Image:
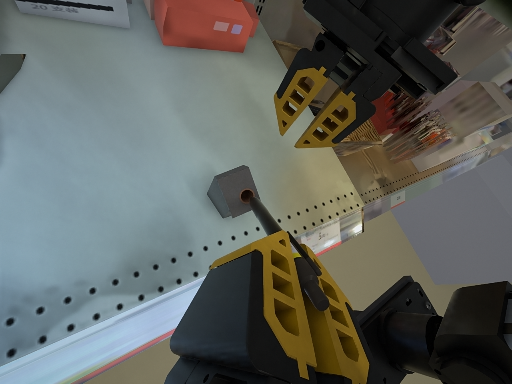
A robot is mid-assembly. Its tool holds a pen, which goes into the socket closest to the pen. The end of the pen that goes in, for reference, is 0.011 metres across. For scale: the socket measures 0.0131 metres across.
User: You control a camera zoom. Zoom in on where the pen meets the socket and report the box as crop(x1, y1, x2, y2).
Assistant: crop(190, 160, 290, 260)
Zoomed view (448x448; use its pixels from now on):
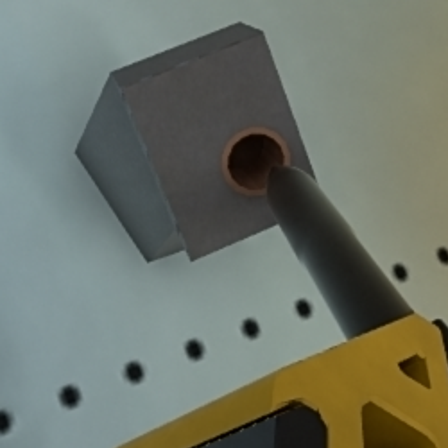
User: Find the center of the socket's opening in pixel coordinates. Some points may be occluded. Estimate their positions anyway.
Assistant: (256, 161)
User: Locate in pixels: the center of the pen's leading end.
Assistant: (276, 171)
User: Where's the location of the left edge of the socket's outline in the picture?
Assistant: (227, 163)
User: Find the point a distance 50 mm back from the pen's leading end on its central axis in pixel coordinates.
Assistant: (330, 249)
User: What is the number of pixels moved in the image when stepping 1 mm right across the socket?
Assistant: 4.3
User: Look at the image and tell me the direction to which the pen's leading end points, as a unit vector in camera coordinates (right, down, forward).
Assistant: [-0.21, -0.25, 0.95]
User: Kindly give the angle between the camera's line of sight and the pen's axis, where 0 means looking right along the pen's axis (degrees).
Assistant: 19.7 degrees
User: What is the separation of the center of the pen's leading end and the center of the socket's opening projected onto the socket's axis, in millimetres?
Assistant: 1 mm
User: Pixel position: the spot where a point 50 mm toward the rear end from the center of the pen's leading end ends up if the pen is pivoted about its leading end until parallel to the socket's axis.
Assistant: (343, 235)
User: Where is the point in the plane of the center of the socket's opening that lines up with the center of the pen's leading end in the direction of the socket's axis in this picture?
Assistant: (275, 170)
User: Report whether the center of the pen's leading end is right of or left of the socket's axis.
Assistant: right
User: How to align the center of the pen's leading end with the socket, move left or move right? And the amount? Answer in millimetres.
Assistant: left, 5 mm
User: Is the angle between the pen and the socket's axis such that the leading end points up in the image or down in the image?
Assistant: up
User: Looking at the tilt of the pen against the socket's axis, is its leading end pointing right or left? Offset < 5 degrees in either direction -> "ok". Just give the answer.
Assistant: ok
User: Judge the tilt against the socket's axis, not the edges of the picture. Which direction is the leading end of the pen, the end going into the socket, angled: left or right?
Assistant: right
